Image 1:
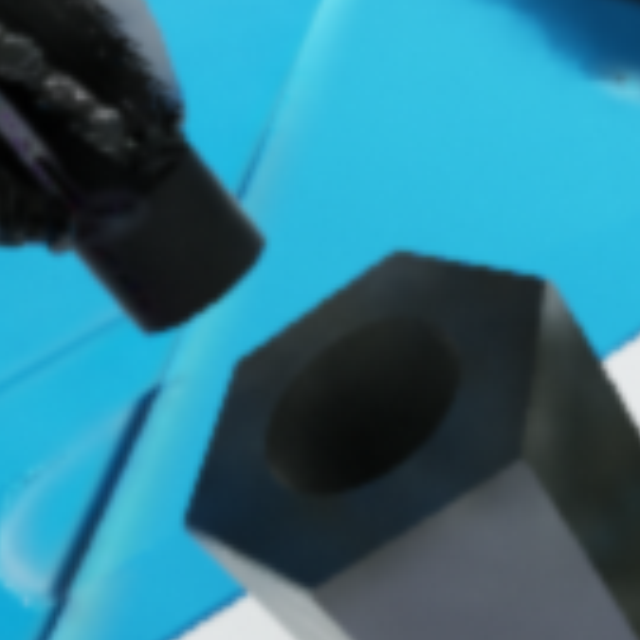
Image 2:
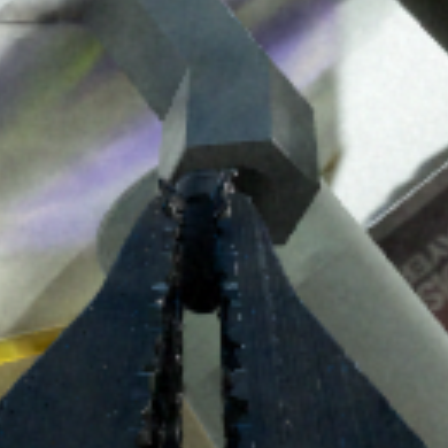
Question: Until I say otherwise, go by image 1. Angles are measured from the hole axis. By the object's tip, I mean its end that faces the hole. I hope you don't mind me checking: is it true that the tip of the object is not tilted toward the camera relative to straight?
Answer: No

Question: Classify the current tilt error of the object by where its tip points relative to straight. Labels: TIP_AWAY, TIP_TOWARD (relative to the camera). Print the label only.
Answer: TIP_TOWARD

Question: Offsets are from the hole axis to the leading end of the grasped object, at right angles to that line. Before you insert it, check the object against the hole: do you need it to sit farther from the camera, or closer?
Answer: Closer

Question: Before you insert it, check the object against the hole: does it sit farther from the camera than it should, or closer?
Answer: Farther

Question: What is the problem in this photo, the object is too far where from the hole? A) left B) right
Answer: A
